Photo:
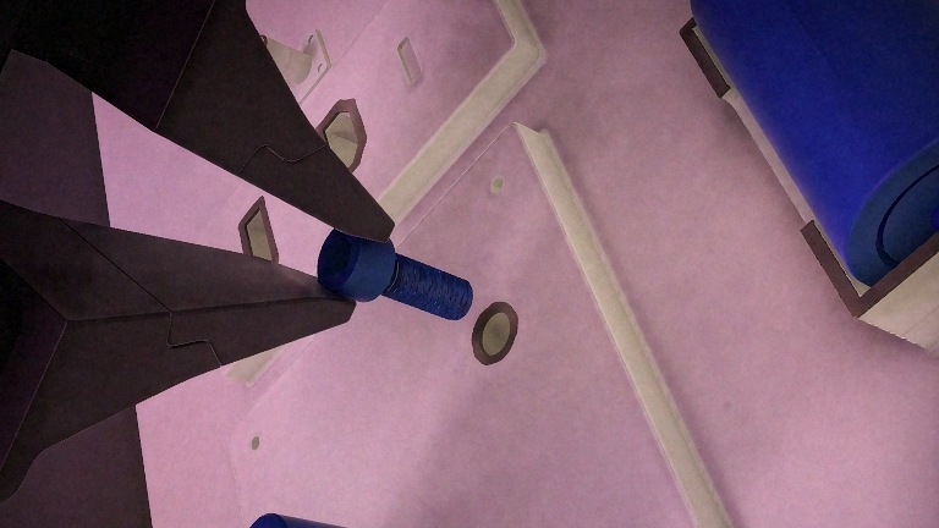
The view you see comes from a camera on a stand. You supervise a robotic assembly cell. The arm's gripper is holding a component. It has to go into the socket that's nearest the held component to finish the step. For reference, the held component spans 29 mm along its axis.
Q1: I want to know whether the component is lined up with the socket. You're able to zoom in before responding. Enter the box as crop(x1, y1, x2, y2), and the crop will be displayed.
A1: crop(310, 180, 590, 460)
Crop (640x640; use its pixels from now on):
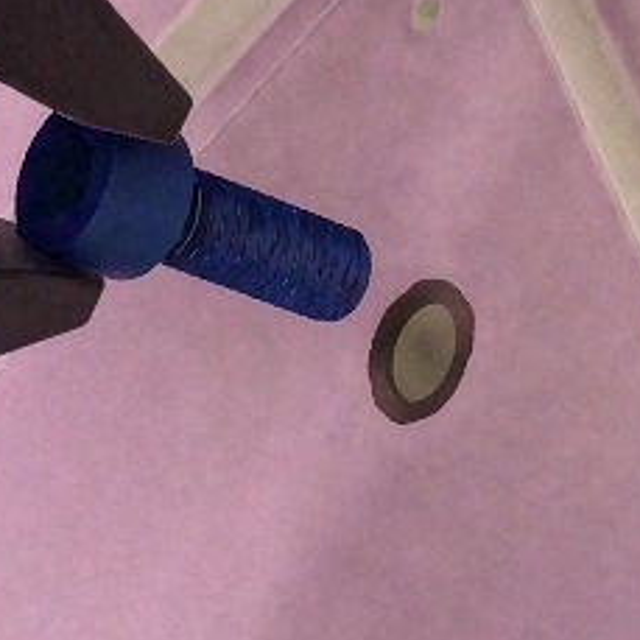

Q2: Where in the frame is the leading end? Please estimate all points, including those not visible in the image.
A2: (338,276)

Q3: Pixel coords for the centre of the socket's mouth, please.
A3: (419,351)

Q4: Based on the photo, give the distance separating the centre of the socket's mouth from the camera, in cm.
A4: 25.9 cm

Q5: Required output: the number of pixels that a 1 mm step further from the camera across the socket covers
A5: 7.6

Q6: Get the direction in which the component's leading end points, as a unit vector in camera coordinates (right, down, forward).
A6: [0.74, 0.28, 0.61]

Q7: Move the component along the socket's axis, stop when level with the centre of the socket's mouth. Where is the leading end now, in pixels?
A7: (442,311)

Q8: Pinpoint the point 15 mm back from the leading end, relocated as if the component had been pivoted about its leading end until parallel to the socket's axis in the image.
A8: (197,227)

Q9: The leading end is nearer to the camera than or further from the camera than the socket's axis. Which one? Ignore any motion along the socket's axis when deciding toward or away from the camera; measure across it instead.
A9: Nearer

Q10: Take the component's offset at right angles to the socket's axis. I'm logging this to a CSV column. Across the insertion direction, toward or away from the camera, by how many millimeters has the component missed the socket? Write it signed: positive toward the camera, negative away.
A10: 1.2
